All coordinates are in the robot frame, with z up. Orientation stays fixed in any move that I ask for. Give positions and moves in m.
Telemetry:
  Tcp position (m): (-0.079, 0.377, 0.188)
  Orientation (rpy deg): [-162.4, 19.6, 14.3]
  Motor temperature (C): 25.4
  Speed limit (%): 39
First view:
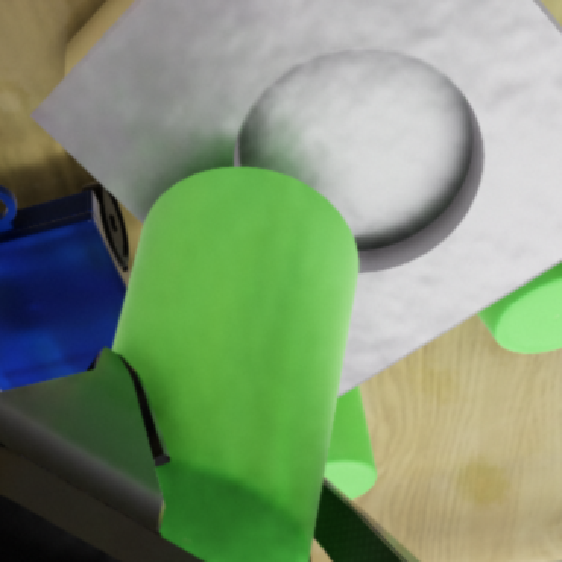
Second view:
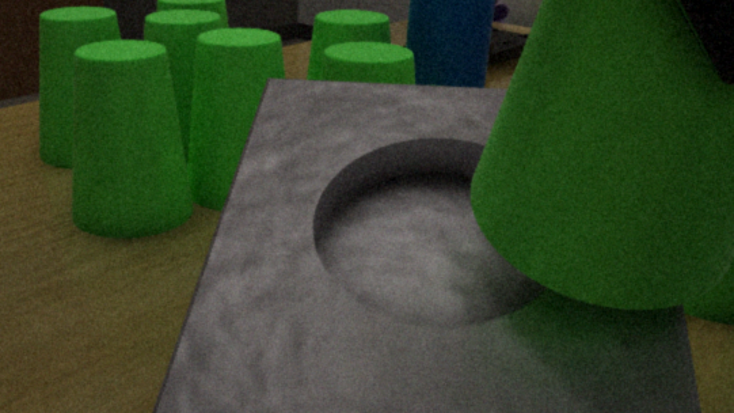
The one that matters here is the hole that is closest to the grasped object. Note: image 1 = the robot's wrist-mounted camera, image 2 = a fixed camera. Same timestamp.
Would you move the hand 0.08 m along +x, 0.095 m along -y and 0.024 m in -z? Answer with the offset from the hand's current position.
(0.080, -0.095, -0.024)
